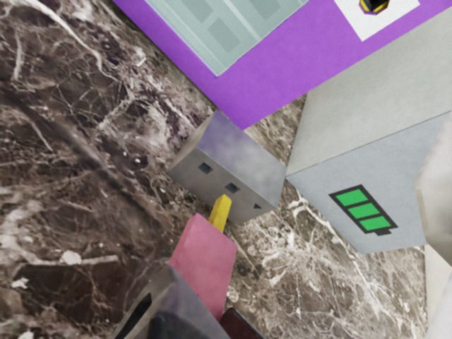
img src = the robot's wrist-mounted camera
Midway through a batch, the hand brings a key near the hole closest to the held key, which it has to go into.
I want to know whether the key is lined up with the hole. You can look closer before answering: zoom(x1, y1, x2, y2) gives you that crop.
zoom(180, 150, 300, 270)
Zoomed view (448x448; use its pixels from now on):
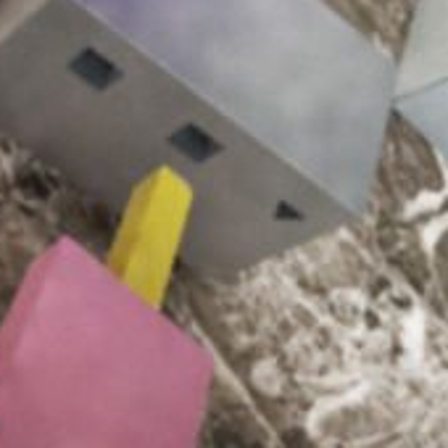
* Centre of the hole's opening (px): (194, 143)
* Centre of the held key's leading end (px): (166, 180)
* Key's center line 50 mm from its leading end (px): (90, 411)
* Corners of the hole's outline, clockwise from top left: (163, 138), (190, 122), (225, 148), (198, 164)
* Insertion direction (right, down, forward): [0.30, -0.71, 0.63]
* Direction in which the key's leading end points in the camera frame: [0.19, -0.50, 0.85]
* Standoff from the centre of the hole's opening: 12.9 mm

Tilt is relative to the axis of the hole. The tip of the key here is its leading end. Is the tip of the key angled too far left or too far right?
Too far left

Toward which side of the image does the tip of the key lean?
Left

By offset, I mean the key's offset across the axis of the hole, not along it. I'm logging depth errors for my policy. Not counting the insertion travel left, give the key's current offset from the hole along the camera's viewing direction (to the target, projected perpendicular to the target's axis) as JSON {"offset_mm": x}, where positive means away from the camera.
{"offset_mm": -5.3}

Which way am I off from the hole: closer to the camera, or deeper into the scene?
Closer to the camera.

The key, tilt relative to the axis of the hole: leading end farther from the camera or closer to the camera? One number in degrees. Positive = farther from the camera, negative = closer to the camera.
+19

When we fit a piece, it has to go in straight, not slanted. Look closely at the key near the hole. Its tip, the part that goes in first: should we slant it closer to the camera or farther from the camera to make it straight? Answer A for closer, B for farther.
A

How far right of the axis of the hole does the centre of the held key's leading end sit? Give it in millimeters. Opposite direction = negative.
-2.1
